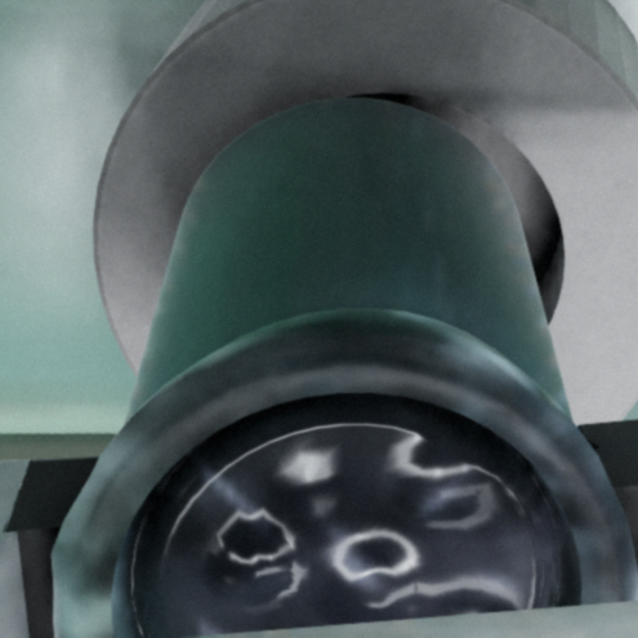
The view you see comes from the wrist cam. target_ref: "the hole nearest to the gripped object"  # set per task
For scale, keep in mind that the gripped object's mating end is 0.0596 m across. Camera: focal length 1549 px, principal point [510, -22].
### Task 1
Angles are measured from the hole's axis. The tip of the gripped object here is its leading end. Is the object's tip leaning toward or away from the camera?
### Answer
It's leaning away from the camera.
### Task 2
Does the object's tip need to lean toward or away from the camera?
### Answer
It needs to lean toward the camera.
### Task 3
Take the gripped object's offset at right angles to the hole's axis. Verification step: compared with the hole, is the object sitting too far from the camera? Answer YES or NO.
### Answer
NO
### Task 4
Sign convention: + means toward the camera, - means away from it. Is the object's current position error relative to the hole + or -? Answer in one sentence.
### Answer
The error is +.
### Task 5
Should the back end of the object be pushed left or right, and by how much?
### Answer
Left, 6°
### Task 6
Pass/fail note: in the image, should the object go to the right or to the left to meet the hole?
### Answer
To the right
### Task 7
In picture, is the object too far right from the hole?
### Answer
No
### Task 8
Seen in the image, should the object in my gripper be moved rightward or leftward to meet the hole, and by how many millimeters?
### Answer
Rightward, 7 mm
